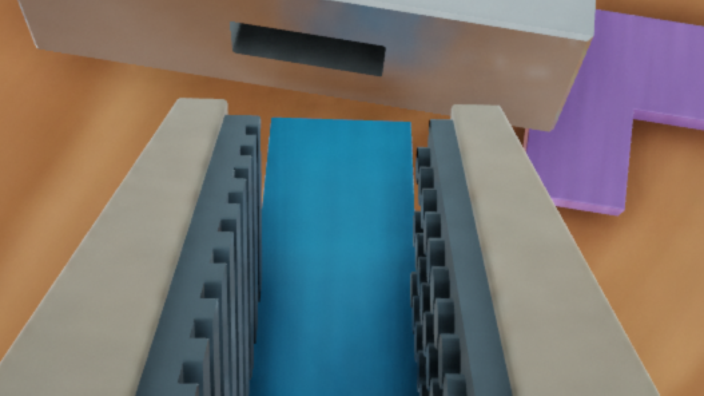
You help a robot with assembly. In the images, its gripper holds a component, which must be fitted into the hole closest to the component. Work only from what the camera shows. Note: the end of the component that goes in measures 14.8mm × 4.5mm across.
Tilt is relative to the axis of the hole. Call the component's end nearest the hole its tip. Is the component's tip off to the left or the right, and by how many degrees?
The left, 6°
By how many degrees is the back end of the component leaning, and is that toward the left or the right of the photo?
6°, toward the right.
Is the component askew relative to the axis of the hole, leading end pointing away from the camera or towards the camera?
Away
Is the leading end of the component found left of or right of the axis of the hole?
Right
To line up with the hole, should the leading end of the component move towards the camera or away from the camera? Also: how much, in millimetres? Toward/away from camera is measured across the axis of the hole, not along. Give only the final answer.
5.6 mm towards
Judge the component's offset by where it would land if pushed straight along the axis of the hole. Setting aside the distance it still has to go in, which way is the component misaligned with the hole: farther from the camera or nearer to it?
Farther
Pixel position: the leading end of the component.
(340, 134)
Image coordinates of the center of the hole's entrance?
(307, 49)
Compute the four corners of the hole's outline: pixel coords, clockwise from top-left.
(229, 21), (386, 46), (382, 76), (232, 52)
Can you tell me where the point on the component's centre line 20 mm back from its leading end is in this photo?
(336, 280)
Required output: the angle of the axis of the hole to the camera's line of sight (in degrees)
58
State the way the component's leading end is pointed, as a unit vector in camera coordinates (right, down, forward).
[-0.01, -0.66, 0.75]
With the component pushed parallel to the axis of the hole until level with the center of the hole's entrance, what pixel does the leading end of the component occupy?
(349, 86)
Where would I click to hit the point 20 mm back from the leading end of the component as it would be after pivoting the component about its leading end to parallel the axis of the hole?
(306, 312)
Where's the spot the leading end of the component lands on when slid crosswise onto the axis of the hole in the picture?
(296, 98)
